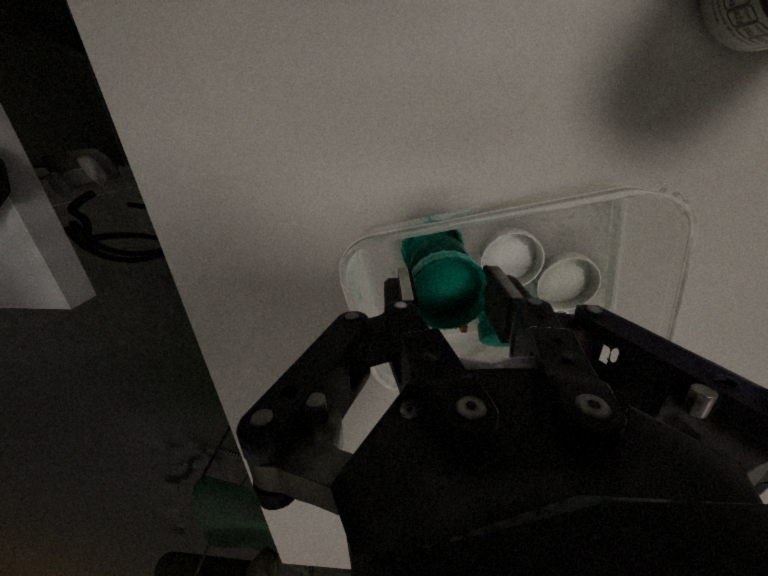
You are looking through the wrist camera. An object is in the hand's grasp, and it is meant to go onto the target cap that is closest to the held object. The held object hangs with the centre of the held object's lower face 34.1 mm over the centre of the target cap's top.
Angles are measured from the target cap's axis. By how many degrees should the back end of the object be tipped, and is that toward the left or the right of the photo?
4.9°, toward the left.
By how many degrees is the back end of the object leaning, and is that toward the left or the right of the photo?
4.9°, toward the right.
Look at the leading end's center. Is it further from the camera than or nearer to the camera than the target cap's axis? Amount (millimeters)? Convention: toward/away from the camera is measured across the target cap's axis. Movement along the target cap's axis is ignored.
7.2 mm nearer
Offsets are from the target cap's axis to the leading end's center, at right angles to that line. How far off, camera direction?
7.2 mm too close to the camera.
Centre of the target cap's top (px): [440, 269]
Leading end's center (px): [444, 284]
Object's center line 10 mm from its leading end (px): [447, 293]
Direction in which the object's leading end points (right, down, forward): [0.00, -0.45, 0.89]
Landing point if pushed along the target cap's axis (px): [440, 259]
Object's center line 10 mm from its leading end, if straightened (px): [446, 294]
